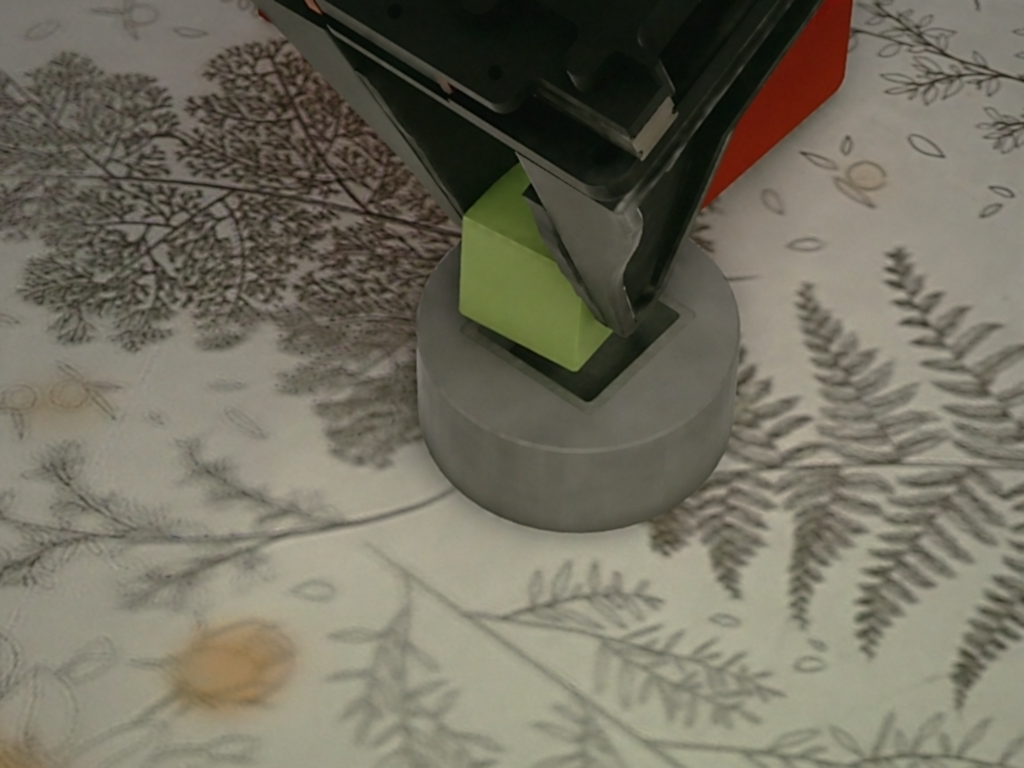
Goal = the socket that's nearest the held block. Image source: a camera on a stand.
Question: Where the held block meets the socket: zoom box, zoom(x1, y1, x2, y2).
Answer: zoom(380, 120, 810, 550)
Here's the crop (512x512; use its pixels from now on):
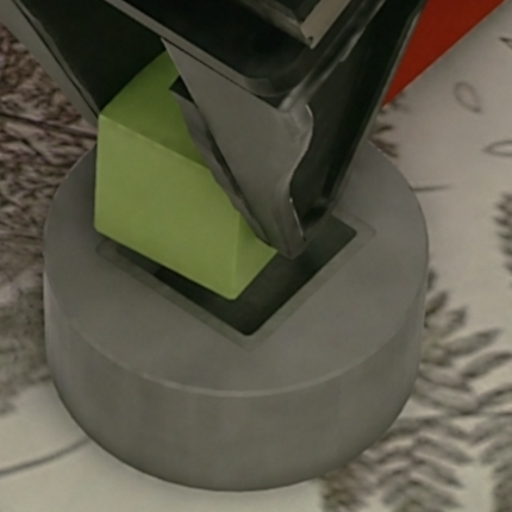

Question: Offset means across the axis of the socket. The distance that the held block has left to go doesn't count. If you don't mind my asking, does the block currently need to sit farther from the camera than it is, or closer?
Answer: closer

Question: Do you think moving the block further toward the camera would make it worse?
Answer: No

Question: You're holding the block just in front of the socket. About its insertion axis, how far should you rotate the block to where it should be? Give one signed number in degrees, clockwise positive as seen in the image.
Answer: +6°

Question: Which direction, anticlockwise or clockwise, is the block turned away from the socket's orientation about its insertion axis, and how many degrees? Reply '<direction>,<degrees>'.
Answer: anticlockwise,6

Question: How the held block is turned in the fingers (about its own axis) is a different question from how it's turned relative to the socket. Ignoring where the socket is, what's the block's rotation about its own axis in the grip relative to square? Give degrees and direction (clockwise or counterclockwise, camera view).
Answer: 7° counterclockwise

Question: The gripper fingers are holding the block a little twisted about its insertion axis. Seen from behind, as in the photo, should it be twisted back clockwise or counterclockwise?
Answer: Clockwise

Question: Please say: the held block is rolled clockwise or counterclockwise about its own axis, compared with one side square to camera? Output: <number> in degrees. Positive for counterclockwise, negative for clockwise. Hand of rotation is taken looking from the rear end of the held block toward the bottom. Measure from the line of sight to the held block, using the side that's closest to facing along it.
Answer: -30
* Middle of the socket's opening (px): [236, 240]
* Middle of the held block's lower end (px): [208, 216]
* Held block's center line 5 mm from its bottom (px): [209, 193]
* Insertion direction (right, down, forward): [0.00, 0.62, 0.78]
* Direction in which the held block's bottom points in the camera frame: [-0.04, 0.66, 0.75]
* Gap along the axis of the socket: 2 mm
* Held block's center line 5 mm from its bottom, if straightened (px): [208, 195]
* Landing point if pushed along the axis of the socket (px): [208, 223]
